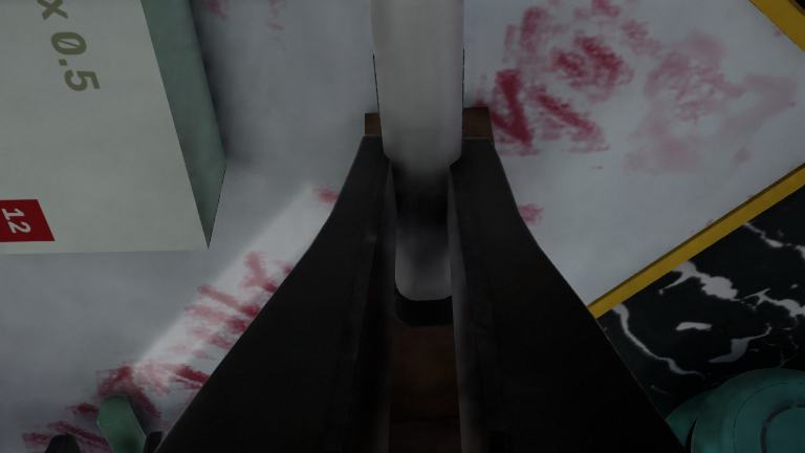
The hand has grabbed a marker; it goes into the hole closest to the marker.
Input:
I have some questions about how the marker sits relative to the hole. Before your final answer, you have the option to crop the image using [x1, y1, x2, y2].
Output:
[250, 70, 580, 400]
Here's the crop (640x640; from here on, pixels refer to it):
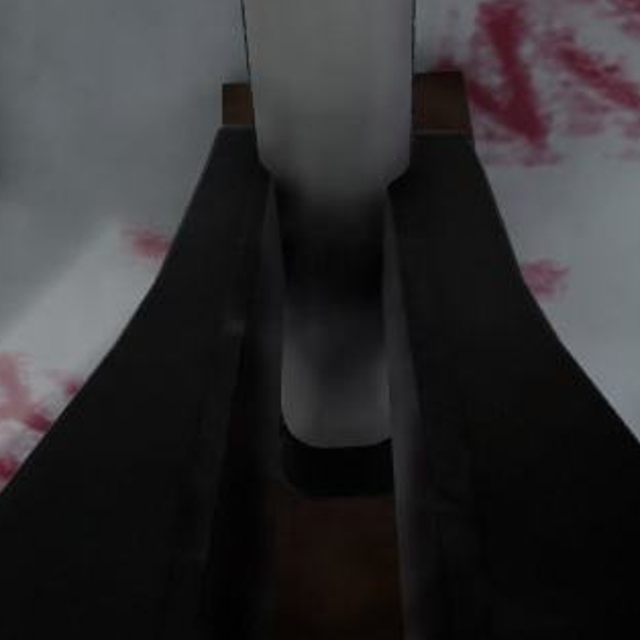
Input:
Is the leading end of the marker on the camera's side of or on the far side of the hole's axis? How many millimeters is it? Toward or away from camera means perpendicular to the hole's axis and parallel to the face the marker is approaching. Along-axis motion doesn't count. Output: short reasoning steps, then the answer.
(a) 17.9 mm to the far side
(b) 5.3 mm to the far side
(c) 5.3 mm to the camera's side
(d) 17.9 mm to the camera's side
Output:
Leading end at x=344, y=411, hole at x=348, y=456
Gap along the axis ≈ 1.2 mm
Pushed straight in, it lands at x=344, y=418
Its miss has a component of 37.5 px away from the camera
Scale that way ≈ 7.11 px/mm
Offset = 37.5 / 7.11 = 5.3 mm
So: b
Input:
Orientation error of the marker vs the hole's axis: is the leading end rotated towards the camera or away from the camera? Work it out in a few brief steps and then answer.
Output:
If it were straight, the marker would be seen about 42° from end-on
It's seen about 29° from end-on
Its rear end leans 42 - 29 = 13° towards the camera, so its leading end points away from the camera
So: away
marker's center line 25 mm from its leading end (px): x=339, y=283
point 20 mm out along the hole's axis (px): x=342, y=324
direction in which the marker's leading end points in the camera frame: [0.04, 0.54, 0.84]
